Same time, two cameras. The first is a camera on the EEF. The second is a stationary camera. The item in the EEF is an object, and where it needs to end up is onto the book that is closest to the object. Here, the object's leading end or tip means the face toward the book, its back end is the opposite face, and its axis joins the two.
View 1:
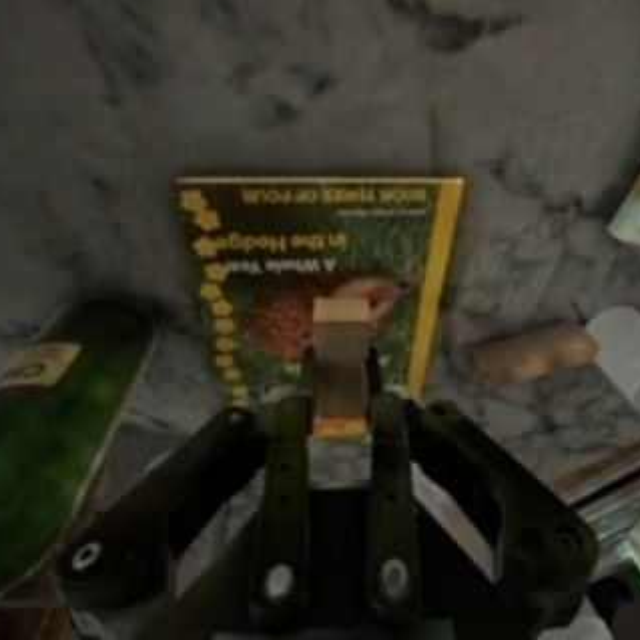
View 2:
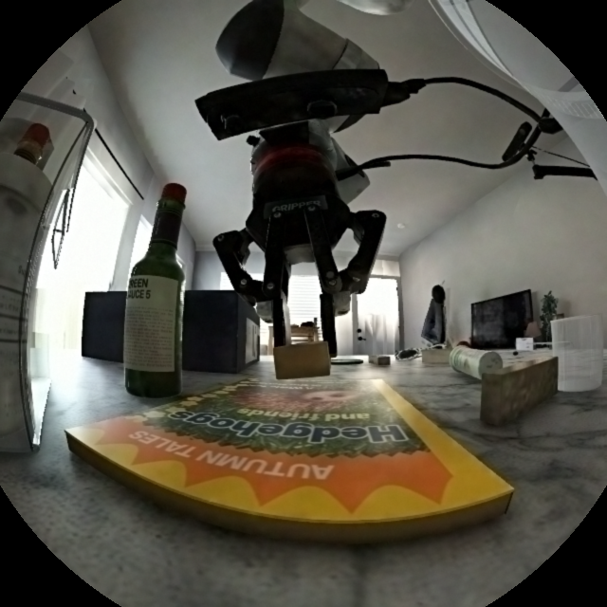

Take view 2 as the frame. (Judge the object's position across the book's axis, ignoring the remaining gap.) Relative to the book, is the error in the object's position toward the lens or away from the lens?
Away from the lens

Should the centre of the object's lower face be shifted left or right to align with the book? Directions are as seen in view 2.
left

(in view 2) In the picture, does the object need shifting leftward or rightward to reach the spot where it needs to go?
It needs shifting leftward.

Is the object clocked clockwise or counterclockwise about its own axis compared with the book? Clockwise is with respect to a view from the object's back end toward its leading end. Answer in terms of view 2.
counterclockwise

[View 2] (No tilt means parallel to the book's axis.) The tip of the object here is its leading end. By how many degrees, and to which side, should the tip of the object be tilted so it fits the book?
6° to the left

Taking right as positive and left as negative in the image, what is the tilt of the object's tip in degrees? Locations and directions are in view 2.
6°
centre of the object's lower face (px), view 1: (342, 351)
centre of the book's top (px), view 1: (328, 340)
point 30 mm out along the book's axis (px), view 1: (332, 382)
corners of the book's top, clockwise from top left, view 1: (172, 182), (466, 182), (413, 427), (235, 446)
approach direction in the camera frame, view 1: [-0.14, -0.51, 0.85]
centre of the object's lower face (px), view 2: (310, 368)
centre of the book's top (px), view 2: (296, 404)
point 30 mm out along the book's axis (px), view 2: (296, 353)
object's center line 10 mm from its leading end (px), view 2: (308, 351)
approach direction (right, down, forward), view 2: [0.00, 0.99, -0.16]
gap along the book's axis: 20.3 mm
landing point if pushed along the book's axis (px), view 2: (310, 400)
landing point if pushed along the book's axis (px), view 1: (339, 325)
